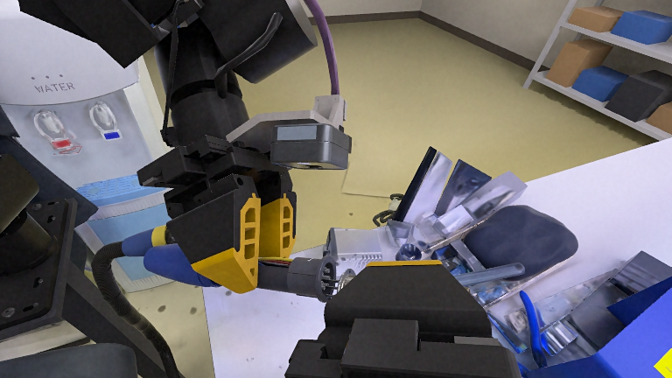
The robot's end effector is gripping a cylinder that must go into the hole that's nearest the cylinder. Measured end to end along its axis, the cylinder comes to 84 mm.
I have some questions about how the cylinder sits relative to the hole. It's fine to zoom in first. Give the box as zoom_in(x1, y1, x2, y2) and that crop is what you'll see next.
zoom_in(270, 230, 370, 330)
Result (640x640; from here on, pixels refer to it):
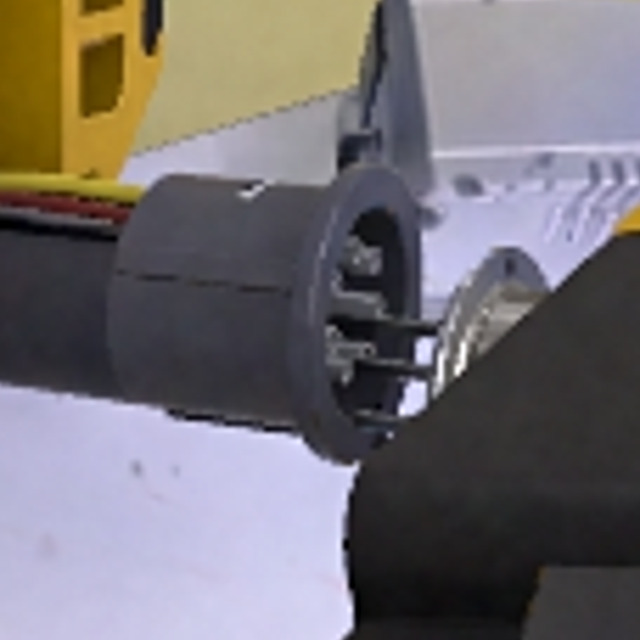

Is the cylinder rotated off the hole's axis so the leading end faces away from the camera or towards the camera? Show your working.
If it were straight, the cylinder would be seen about 68° from end-on
It's seen about 61° from end-on
Its tail end leans 68 - 61 = 7° towards the camera, so its leading end points away from the camera
So: Away

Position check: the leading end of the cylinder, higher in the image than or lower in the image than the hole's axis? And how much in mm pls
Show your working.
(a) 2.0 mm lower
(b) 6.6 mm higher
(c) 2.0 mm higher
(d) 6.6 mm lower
Leading end at (382, 381), hole at (370, 311)
Gap along the axis ≈ 1.5 mm
Pushed straight in, it lands at (368, 379)
Its miss has a component of 67.1 px down in the image
Scale that way ≈ 10.18 px/mm
Offset = 67.1 / 10.18 = 6.6 mm
So: d

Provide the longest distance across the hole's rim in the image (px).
215 px

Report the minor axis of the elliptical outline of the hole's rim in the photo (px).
77 px

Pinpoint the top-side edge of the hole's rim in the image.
(383, 206)

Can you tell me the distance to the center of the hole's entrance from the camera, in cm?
20.6 cm

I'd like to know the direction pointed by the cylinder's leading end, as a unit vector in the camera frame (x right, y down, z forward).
[-0.88, 0.05, 0.47]
